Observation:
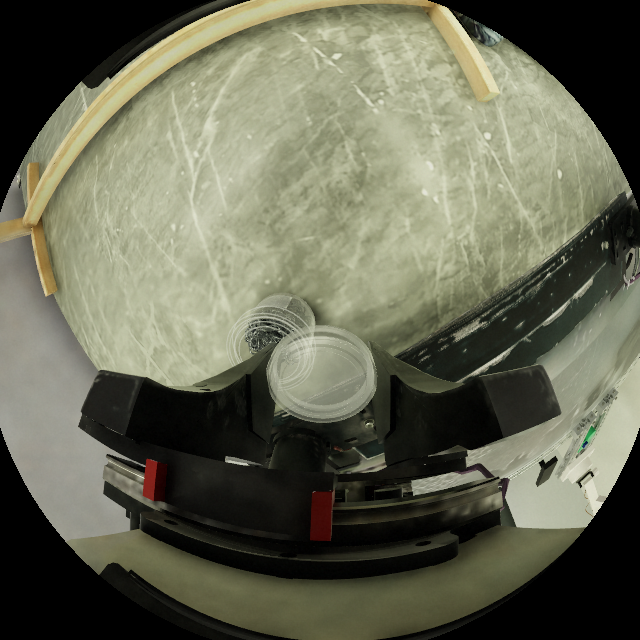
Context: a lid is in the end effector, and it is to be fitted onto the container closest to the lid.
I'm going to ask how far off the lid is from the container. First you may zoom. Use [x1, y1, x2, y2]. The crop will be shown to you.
[150, 190, 470, 510]
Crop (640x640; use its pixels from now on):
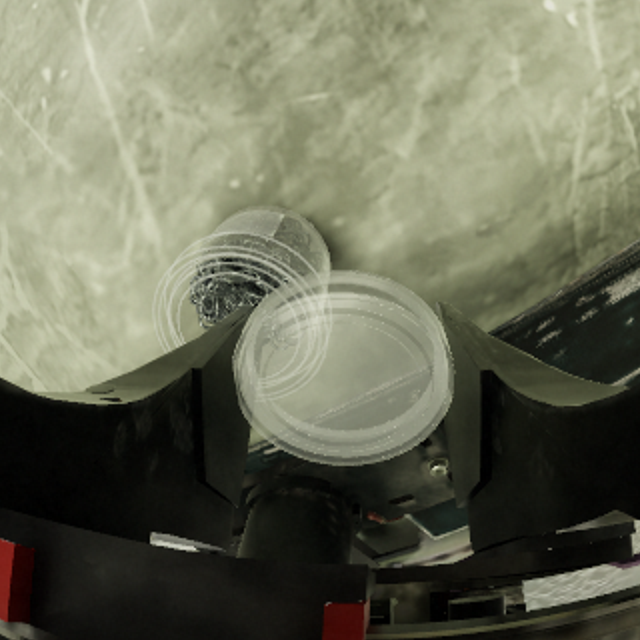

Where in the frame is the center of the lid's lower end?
(343, 364)

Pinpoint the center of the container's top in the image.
(236, 332)

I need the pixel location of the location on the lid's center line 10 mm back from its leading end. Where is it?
(342, 386)

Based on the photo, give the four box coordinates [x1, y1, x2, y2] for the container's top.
[166, 263, 311, 390]

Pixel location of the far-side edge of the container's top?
(225, 387)

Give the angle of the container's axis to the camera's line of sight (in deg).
36°

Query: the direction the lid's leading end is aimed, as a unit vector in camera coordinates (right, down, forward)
[0.05, -0.39, 0.92]

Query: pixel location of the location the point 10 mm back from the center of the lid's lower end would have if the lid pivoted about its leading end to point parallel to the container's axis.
(341, 387)

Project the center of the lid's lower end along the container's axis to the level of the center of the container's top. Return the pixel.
(346, 332)

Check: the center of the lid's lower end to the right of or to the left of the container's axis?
right

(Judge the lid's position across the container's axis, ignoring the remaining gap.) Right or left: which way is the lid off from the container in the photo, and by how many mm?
Right, 33.5 mm

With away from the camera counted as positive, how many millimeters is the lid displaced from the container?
-11.1 mm
